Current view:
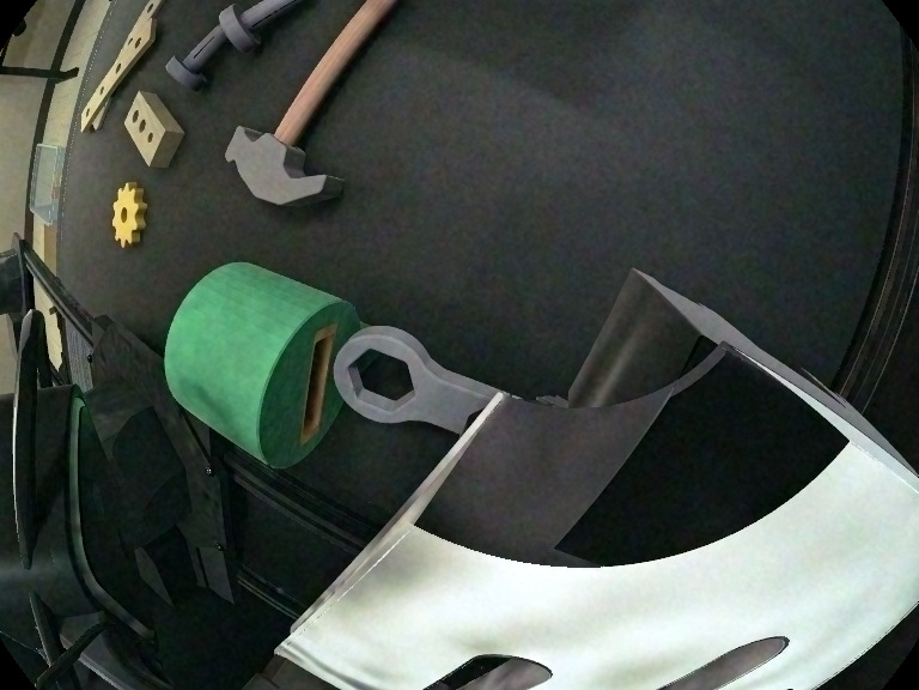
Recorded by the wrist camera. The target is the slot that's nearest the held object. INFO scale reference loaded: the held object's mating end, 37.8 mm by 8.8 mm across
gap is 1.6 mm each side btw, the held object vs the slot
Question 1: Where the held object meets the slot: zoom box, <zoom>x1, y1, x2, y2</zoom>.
<zoom>260, 220, 530, 490</zoom>
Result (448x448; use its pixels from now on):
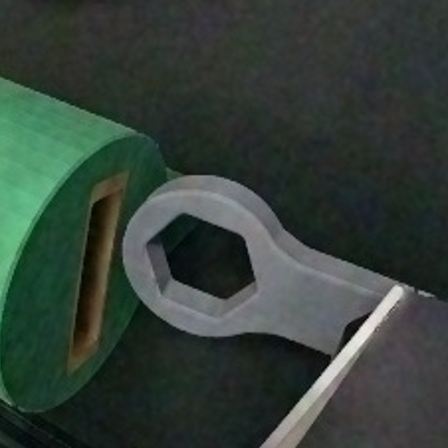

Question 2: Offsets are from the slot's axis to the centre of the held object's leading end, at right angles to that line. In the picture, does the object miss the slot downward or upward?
It misses upward in the picture.

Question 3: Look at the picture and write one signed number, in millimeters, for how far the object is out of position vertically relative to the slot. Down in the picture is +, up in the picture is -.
-13.1 mm

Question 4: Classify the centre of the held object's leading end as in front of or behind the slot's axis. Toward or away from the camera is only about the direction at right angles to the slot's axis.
Behind

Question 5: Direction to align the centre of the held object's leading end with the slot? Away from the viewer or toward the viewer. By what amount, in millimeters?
Toward, 3.2 mm

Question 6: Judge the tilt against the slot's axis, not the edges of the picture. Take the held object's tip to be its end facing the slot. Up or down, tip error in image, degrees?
Down 3°

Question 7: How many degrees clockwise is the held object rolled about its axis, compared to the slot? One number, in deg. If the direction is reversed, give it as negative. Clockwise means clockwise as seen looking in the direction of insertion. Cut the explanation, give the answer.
-7

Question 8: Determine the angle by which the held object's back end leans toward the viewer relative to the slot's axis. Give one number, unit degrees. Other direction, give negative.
-9

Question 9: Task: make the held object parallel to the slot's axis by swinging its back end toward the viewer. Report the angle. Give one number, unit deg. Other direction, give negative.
+9
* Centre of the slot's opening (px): [94, 278]
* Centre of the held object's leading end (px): [129, 230]
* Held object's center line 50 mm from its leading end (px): [334, 309]
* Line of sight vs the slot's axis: 65°
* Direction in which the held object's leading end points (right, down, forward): [-0.94, -0.35, -0.04]
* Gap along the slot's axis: 1.7 mm
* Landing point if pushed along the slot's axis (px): [123, 227]
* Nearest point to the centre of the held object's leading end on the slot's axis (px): [100, 281]
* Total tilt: 10°
